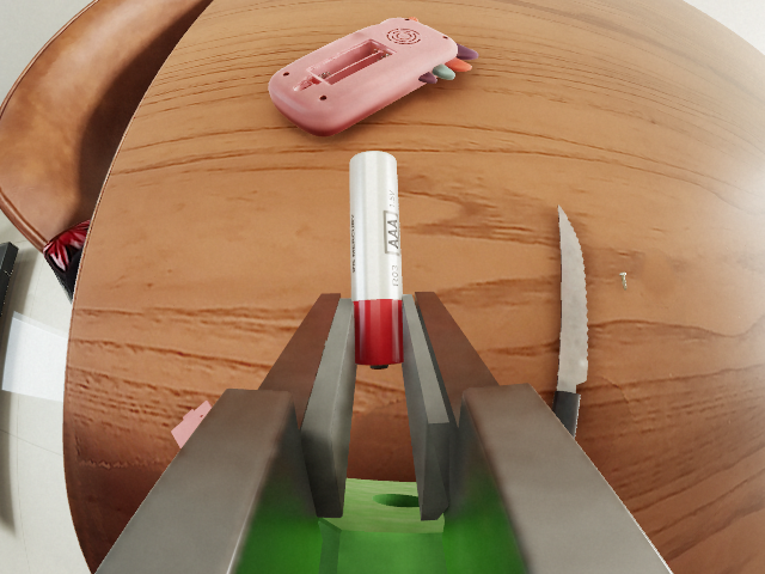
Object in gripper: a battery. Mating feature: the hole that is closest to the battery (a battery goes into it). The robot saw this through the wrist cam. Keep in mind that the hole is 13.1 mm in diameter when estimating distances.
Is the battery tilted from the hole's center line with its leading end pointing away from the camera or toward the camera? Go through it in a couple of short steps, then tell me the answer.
If it were straight, the battery would be seen about 97° from end-on
It's seen about 84° from end-on
Its tail end leans 97 - 84 = 13° toward the camera, so its leading end points away from the camera
Answer: Away
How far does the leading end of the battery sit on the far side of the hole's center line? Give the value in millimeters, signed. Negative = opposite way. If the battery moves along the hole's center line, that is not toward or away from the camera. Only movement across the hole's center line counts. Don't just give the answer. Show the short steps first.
Leading end at (379, 368), hole at (400, 500)
Gap along the axis ≈ 28.8 mm
Pushed straight in, it lands at (365, 510)
Its miss has a component of 13.4 px toward the camera
Scale that way ≈ 1.12 px/mm
Offset = 13.4 / 1.12 = 12.0 mm
Answer: -12.0
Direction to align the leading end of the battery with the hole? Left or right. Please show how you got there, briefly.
Leading end at (379, 368), hole at (400, 500)
Gap along the axis ≈ 28.8 mm
Pushed straight in, it lands at (365, 510)
Its miss has a component of 33.6 px left
Scale that way ≈ 4.8 px/mm
Offset = 33.6 / 4.8 = 7.0 mm
Answer: Right
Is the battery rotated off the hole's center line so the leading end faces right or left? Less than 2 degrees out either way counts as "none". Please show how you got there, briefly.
Leading end at (379, 368)
30 mm back along its center line: (374, 221)
If it were straight, that would be at (391, 234)
The difference has a component of 15.6 px left
At about 4.6 px/mm, that's 15.6 / 4.6 = 3.4 mm
Its tail end leans asin(3.4 / 30) = 7° that way, so its leading end points right
Answer: Right
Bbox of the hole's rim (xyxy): [371, 493, 429, 507]
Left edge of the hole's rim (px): (371, 497)
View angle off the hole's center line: 77 degrees
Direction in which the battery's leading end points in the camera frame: [0.03, 0.99, -0.13]
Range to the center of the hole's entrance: 8.5 cm
